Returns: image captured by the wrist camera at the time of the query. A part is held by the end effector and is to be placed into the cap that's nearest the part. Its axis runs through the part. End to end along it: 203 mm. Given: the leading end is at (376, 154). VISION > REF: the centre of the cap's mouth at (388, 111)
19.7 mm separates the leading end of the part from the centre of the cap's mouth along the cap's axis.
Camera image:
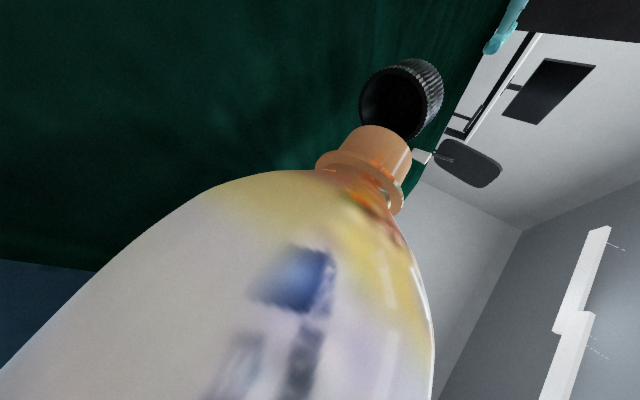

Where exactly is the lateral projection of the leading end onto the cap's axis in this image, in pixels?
(360, 132)
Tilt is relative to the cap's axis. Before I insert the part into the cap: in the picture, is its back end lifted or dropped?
Dropped
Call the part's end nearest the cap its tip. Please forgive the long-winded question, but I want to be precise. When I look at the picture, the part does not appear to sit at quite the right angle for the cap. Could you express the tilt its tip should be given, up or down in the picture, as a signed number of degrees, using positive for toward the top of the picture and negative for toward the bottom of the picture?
-13°
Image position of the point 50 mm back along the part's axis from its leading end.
(297, 279)
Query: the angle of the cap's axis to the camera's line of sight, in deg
34 deg
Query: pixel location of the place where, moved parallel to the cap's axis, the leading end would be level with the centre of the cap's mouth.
(402, 131)
